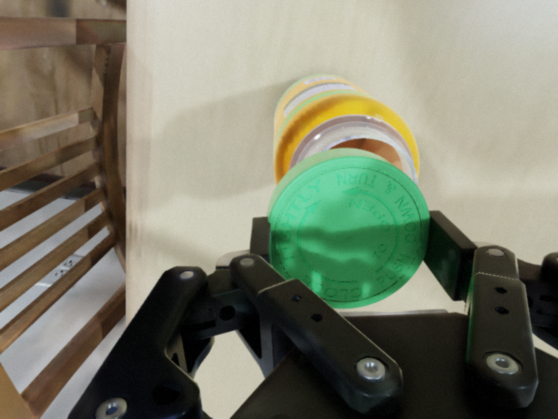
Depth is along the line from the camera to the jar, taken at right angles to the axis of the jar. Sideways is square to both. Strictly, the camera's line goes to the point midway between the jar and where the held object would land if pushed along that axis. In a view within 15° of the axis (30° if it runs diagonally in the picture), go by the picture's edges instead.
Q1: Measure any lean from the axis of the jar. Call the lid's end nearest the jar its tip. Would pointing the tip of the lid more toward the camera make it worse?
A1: No
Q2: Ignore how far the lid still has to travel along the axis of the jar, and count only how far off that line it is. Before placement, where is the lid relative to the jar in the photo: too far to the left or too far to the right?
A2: It's too far to the left.
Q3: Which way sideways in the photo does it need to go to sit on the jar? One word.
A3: right
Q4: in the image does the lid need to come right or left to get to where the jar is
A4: right
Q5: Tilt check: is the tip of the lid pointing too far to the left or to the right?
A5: left
